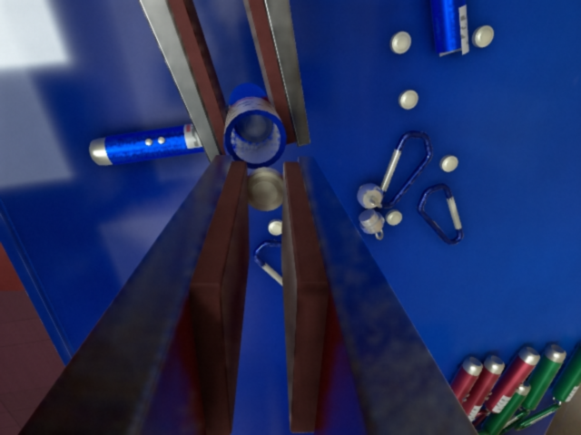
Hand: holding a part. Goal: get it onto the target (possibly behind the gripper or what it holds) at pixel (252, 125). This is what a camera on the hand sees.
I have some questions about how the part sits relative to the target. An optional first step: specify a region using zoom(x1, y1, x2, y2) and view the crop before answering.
zoom(170, 60, 340, 230)
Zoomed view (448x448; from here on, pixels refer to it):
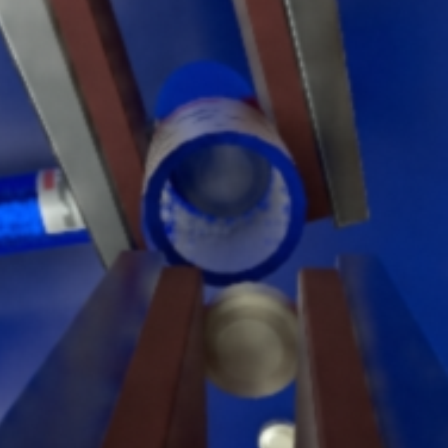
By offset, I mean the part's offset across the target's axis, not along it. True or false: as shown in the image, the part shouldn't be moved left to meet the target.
False
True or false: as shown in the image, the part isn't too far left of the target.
True
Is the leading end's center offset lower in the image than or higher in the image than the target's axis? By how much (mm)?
Lower, 9.4 mm
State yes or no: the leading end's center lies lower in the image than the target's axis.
Yes
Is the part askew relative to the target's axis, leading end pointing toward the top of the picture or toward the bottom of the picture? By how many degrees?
Down, 1°
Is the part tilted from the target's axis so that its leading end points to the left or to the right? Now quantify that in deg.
Right, 5°
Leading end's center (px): (251, 333)
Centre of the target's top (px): (218, 173)
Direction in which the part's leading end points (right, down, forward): [-0.04, -0.44, 0.90]
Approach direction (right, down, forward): [-0.12, -0.44, 0.89]
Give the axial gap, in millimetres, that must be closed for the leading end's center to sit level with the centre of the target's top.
Can't tell exactly from nearly end-on: about 8 to 19 mm. A look from the side would help.
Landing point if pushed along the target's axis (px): (242, 270)
